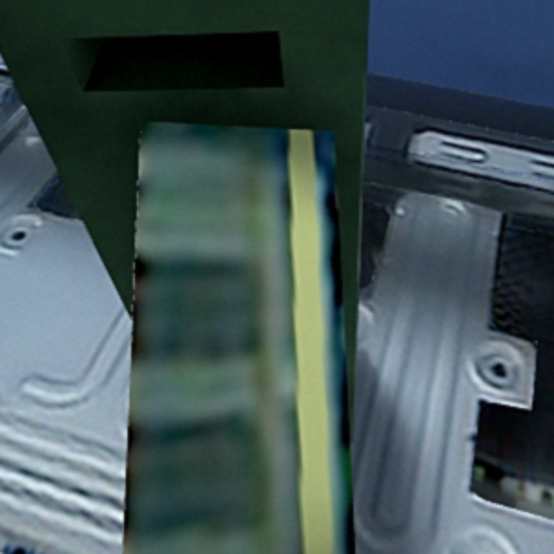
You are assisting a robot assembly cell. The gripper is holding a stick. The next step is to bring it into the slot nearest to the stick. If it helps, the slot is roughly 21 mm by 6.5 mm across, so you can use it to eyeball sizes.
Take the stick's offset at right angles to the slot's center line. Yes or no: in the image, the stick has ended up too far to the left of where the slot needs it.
No

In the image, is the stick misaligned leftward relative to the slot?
No

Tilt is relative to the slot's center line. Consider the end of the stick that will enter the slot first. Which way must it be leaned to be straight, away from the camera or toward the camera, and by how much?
Away from the camera, 24°

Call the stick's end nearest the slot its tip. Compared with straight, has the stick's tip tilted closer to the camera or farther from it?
Closer to the camera.

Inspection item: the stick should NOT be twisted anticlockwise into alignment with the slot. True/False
False

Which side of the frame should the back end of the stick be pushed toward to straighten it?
Left

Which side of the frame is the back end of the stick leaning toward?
Right

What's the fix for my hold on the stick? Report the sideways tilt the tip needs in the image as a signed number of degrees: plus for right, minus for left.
11°
